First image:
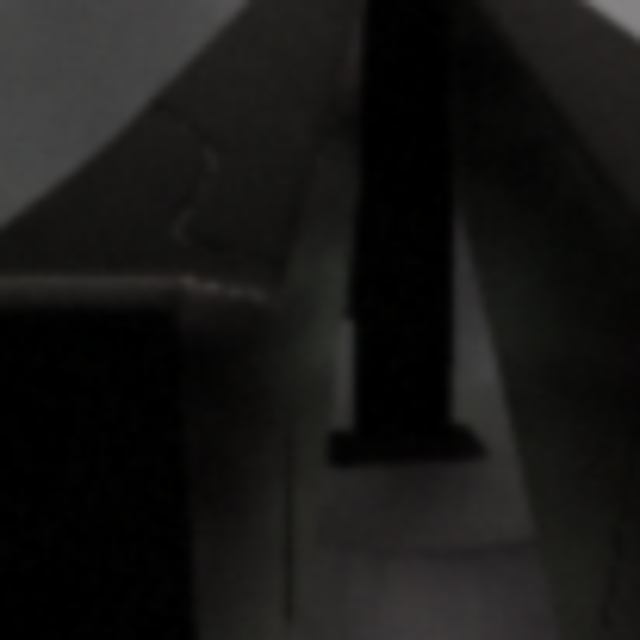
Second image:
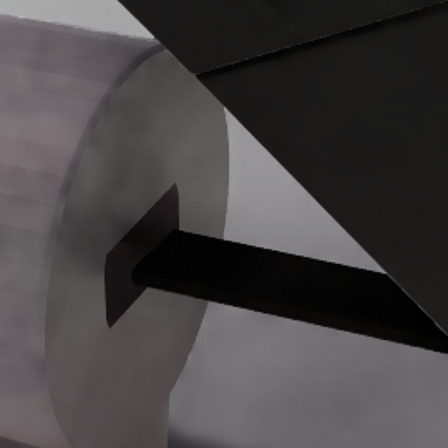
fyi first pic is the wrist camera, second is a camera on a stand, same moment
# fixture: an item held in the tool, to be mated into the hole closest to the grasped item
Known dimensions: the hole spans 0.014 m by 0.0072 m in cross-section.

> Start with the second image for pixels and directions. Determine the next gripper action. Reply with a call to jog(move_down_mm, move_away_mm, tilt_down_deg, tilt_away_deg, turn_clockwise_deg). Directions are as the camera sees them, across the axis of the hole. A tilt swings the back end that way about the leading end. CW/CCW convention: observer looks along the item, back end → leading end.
jog(0.1, 0.1, 0, -1, -5)
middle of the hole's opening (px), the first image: (400, 444)
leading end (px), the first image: (402, 436)
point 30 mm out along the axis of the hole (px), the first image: (413, 97)
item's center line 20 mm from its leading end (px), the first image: (404, 205)
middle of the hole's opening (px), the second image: (143, 254)
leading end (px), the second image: (151, 255)
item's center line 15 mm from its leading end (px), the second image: (321, 292)
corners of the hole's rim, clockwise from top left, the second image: (178, 179), (179, 251), (106, 332), (103, 257)
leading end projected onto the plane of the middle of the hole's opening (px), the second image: (142, 253)
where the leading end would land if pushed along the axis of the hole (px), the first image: (401, 445)
